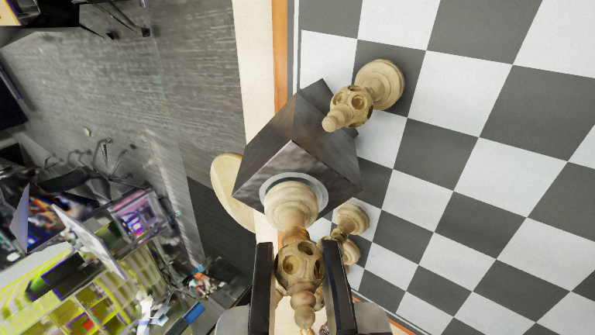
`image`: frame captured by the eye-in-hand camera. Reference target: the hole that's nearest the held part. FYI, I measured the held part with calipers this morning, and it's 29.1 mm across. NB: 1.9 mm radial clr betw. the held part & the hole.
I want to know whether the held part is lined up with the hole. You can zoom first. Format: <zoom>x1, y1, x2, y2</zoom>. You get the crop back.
<zoom>130, 75, 390, 335</zoom>
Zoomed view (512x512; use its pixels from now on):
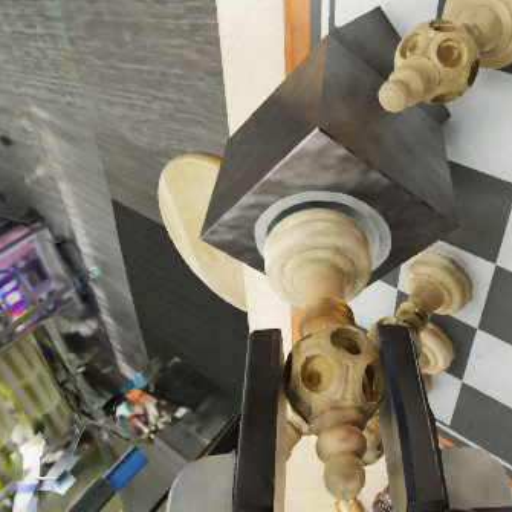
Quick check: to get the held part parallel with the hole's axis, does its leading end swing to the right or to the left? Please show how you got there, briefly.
Leading end at x=316, y=248
50 mm back along its center line: x=332, y=403
If it were straight, that would be at x=302, y=425
The difference has a component of 27.9 px to the right
At about 4.8 px/mm, that's 27.9 / 4.8 = 5.8 mm
Its rear end leans asin(5.8 / 50) = 7° that way, so its leading end points to the left
Answer: right
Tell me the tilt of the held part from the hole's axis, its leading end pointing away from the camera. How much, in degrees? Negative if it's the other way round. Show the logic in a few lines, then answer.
If it were straight, the held part would be seen about 49° from end-on
It's seen about 39° from end-on
Its rear end leans 49 - 39 = 10° nearer to the camera, so its leading end points further from the camera
Answer: 10
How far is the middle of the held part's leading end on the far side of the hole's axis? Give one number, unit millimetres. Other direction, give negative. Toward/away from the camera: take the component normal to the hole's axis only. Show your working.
Leading end at x=316, y=248, hole at x=322, y=241
Gap along the axis ≈ 6.2 mm
Pushed straight in, it lands at x=317, y=231
Its miss has a component of 9.3 px nearer to the camera
Scale that way ≈ 2.34 px/mm
Offset = 9.3 / 2.34 = 4.0 mm
Answer: -4.0
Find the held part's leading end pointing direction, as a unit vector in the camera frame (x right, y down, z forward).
[-0.09, -0.53, 0.84]
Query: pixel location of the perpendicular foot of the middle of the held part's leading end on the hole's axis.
x=321, y=257
